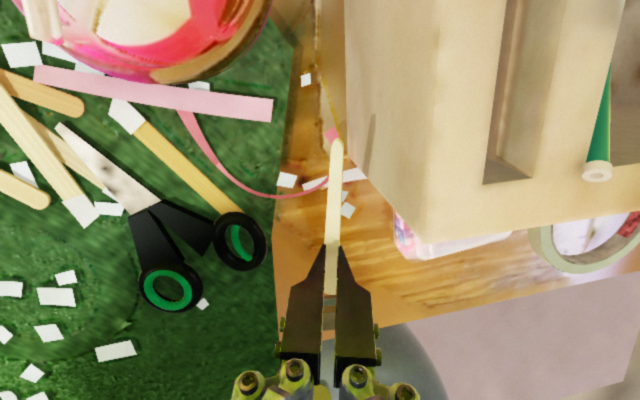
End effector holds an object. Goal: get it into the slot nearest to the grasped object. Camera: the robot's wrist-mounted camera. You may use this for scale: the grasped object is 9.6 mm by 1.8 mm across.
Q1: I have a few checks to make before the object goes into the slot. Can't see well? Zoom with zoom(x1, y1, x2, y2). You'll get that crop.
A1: zoom(280, 230, 380, 330)
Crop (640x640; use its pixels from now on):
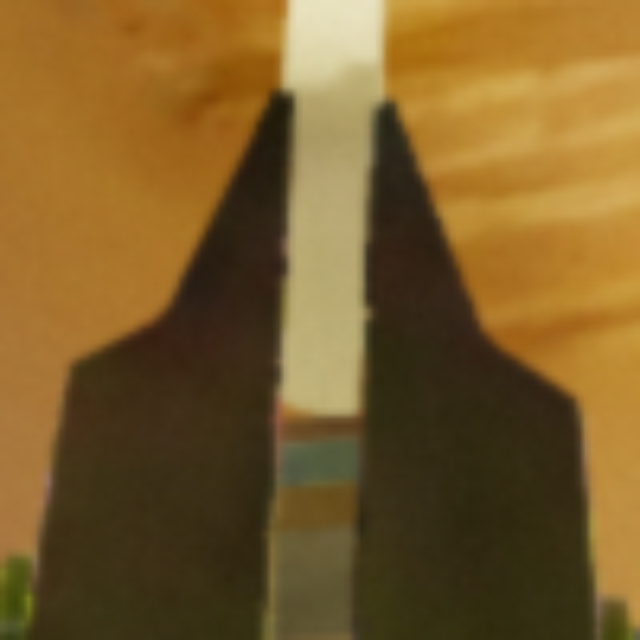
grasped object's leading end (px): (313, 405)
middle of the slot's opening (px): (310, 463)
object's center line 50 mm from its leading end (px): (332, 93)
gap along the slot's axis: 7.7 mm
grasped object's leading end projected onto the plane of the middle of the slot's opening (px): (310, 438)

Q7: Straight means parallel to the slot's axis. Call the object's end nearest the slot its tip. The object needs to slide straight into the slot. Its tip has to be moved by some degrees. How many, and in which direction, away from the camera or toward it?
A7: 3 degrees, away from the camera.

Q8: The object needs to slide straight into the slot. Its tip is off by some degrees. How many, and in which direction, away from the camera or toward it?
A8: 3 degrees, toward the camera.

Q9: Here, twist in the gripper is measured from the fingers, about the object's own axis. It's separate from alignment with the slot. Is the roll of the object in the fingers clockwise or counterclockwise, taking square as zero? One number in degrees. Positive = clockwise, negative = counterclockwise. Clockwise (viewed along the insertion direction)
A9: 10

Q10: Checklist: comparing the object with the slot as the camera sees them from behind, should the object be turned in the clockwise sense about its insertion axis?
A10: No

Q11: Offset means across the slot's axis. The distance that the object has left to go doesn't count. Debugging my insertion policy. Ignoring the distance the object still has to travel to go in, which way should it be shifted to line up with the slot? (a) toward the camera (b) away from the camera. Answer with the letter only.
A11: a

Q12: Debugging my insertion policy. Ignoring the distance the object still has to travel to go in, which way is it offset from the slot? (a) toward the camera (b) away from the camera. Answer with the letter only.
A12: b

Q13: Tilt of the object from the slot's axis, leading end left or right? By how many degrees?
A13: right, 1 degree
